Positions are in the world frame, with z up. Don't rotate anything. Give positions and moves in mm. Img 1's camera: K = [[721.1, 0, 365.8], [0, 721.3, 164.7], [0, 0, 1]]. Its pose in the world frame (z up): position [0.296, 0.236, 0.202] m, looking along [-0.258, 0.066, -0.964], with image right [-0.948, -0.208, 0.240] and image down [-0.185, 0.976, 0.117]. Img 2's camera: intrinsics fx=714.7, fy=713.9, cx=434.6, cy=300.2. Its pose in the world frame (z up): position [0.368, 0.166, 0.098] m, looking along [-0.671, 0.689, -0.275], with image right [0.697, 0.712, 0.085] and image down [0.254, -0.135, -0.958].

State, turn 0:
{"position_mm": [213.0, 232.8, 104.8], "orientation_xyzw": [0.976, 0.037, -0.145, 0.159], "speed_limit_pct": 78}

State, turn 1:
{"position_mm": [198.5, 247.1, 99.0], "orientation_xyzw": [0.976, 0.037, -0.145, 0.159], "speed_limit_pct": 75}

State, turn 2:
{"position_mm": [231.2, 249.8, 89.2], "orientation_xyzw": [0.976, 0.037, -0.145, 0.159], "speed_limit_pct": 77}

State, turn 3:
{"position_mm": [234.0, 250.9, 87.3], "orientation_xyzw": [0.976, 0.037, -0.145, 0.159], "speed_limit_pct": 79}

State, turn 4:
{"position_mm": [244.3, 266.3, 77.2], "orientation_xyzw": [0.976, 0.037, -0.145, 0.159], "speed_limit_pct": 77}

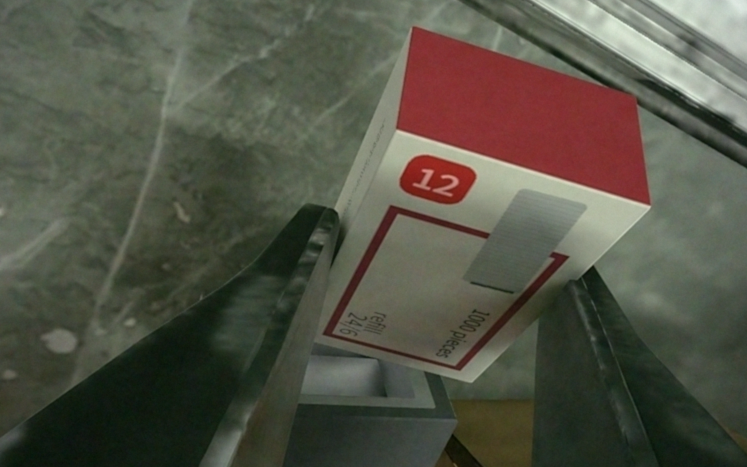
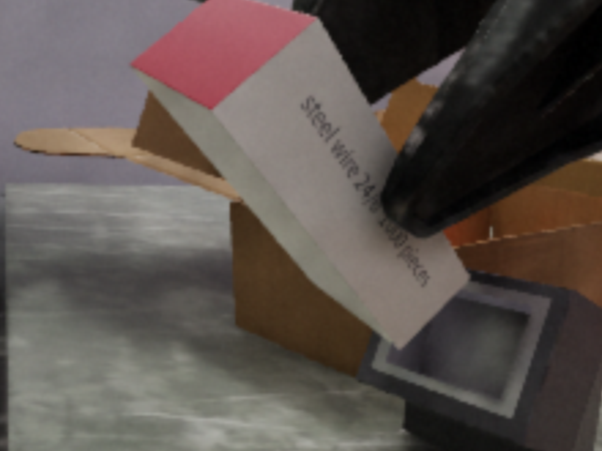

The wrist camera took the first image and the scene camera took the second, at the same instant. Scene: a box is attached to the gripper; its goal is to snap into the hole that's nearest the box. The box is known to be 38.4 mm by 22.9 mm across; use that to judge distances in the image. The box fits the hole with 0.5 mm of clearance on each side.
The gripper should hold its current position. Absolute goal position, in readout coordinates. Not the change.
[244.3, 266.3, 77.2]
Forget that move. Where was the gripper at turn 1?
[198.5, 247.1, 99.0]
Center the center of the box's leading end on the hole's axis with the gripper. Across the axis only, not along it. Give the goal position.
[253.1, 263.8, 72.0]
